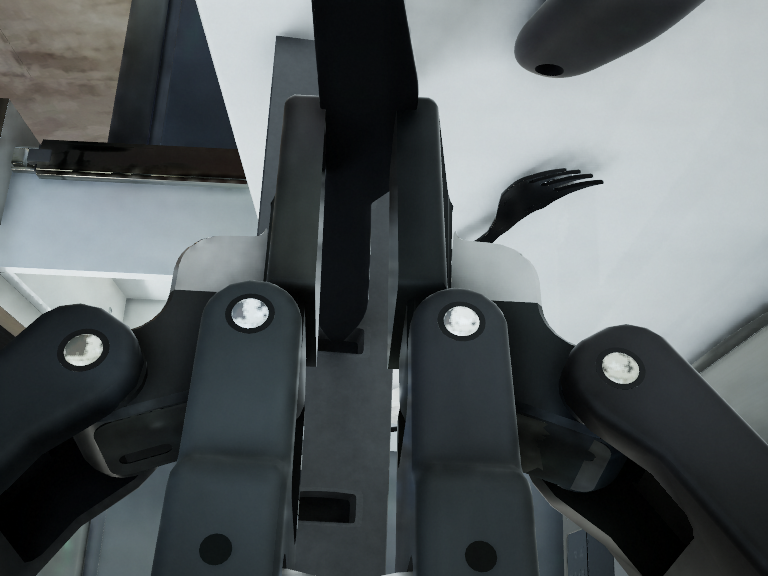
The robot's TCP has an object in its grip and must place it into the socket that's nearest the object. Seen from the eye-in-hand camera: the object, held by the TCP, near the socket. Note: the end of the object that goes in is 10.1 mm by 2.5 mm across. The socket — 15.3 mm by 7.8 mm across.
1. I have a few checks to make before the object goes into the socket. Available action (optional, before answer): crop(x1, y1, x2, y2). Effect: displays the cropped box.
crop(260, 280, 370, 390)
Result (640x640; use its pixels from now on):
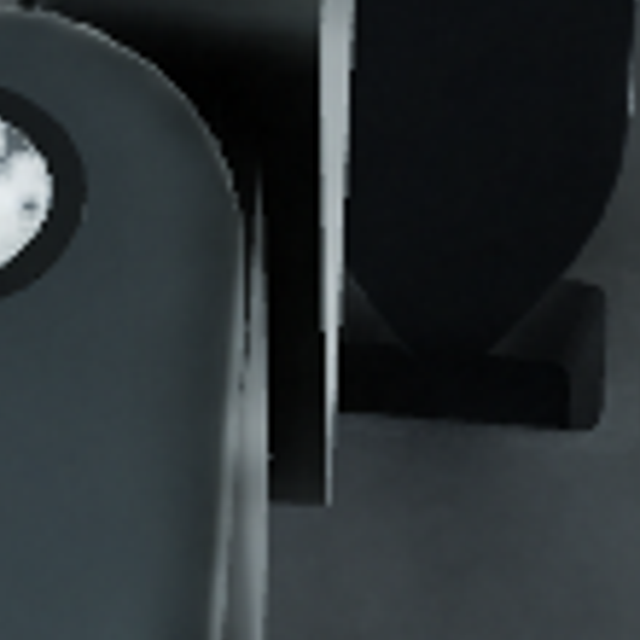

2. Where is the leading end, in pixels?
[447, 338]

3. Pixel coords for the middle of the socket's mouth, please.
[447, 342]

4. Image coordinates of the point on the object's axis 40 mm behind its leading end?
[463, 49]

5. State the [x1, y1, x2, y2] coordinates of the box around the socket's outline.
[282, 251, 609, 433]

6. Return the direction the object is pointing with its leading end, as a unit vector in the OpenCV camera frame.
[-0.07, 0.34, 0.94]

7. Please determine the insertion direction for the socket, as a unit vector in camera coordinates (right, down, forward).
[-0.16, 0.33, 0.93]

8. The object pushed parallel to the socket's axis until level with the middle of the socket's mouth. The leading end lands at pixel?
[443, 348]

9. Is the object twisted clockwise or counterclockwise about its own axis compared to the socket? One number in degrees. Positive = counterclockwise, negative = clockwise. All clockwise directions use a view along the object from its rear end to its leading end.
2

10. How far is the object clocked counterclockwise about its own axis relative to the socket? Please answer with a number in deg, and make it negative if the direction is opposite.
2
